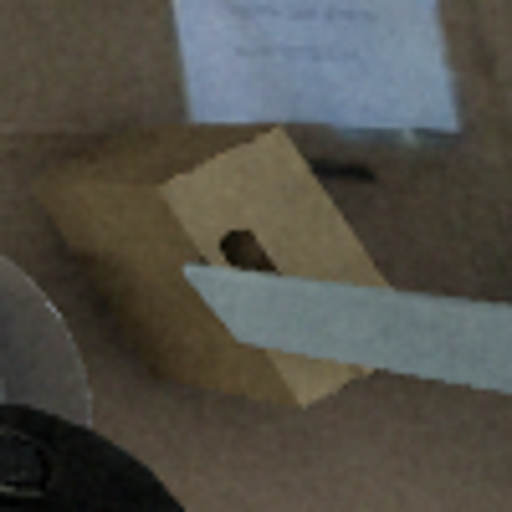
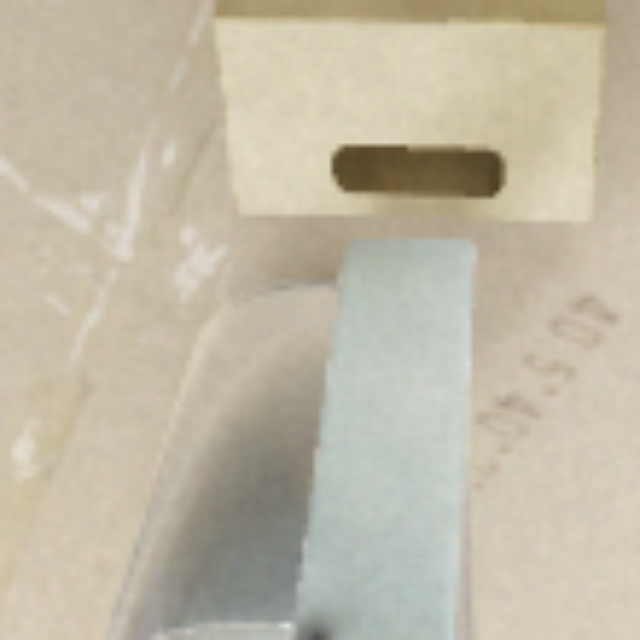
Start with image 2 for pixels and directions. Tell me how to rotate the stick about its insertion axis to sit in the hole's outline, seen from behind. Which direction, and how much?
Clockwise, 6 degrees

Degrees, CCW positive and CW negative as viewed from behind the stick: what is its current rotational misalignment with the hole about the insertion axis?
6°

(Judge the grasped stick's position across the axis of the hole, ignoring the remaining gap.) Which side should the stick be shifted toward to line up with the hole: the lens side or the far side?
the lens side

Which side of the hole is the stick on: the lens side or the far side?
the far side
